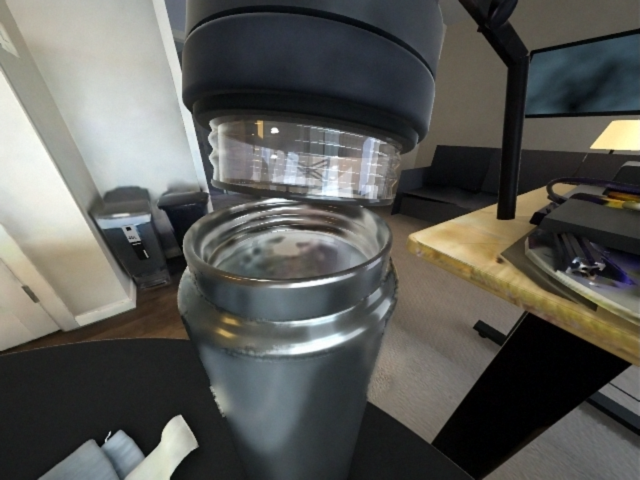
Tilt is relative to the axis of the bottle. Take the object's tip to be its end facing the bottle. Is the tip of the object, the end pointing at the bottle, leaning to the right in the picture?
No

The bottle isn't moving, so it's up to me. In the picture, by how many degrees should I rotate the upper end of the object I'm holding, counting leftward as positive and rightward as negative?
6°

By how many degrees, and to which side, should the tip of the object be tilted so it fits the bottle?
6° to the right

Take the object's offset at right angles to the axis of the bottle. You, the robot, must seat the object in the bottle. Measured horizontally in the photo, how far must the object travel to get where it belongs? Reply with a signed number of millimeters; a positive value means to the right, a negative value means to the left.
-4.8 mm

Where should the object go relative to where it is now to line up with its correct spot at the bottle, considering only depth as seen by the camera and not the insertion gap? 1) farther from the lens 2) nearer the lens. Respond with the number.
2

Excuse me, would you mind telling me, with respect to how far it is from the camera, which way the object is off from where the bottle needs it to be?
Too far from the camera

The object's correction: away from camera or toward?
Toward the camera.

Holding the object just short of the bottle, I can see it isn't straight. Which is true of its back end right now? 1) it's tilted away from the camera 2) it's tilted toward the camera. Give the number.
1
